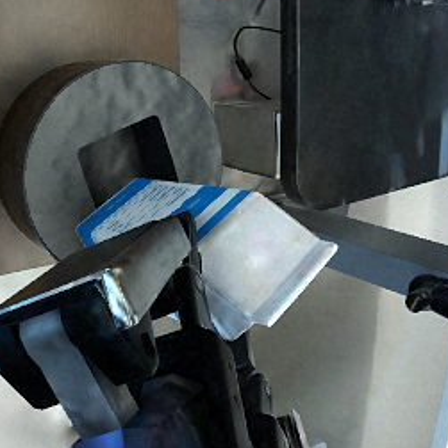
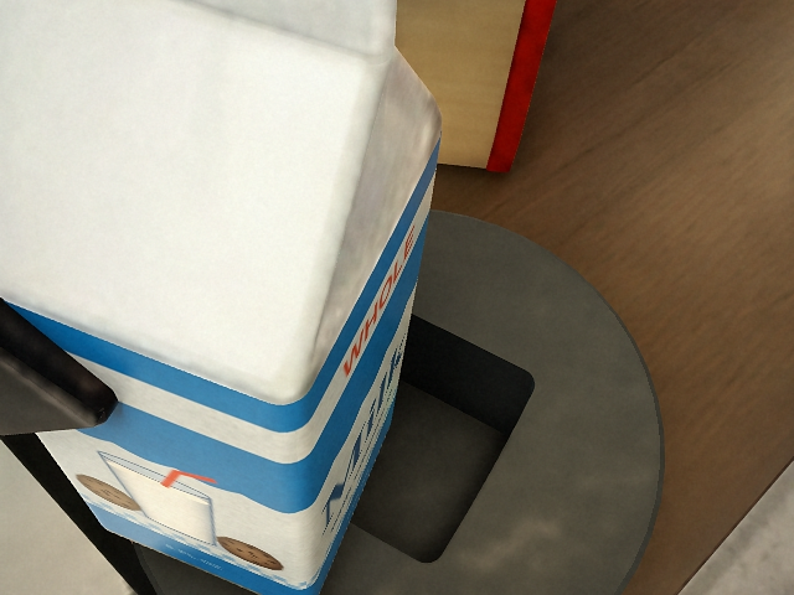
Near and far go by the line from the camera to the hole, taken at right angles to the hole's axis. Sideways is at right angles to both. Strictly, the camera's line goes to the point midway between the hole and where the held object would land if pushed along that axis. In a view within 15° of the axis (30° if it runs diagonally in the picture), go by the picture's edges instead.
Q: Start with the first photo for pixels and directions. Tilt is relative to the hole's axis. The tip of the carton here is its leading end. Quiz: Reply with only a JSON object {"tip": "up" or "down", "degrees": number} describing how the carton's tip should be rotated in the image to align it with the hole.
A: {"tip": "up", "degrees": 6.4}
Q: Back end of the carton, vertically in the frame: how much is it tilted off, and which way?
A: 6.4°, up
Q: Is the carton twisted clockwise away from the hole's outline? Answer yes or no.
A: No
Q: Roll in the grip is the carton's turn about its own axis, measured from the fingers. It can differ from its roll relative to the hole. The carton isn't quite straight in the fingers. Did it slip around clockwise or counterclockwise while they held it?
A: It slipped around clockwise, 1.7 degrees.
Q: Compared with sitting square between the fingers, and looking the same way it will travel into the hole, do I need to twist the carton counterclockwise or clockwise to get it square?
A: counterclockwise
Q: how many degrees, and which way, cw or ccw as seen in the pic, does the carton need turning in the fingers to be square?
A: 1.7° ccw
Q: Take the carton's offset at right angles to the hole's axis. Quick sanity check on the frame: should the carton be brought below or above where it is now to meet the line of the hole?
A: Above
